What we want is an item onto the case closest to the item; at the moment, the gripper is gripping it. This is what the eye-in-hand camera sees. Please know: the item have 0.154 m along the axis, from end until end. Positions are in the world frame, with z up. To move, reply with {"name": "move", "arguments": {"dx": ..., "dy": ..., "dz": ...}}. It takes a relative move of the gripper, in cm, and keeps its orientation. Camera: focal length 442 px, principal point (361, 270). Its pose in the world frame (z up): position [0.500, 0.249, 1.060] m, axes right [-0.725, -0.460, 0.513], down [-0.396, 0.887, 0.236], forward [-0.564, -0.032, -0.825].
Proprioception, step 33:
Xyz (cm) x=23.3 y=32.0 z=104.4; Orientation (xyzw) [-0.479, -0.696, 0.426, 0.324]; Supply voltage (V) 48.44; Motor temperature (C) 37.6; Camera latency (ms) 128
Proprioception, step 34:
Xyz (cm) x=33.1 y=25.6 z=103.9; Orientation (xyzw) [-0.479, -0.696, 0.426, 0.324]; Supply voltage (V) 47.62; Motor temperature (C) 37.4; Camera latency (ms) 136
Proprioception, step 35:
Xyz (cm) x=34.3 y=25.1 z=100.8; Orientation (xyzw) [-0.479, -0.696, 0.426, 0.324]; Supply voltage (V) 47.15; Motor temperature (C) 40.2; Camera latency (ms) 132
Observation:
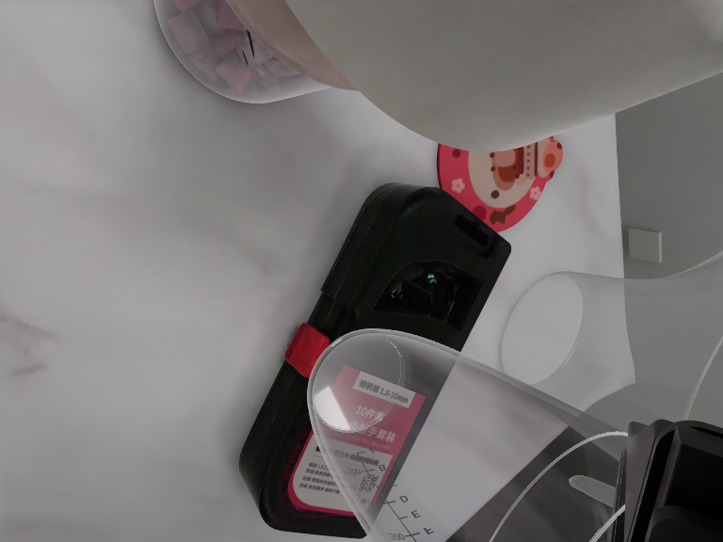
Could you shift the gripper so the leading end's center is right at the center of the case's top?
{"name": "move", "arguments": {"dx": -2.4, "dy": -1.0, "dz": -0.5}}

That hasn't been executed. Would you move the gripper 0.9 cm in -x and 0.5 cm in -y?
{"name": "move", "arguments": {"dx": -0.9, "dy": -0.5, "dz": 0.0}}

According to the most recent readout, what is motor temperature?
40.2 C

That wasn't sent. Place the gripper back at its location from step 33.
{"name": "move", "arguments": {"dx": -11.0, "dy": 6.9, "dz": 3.6}}
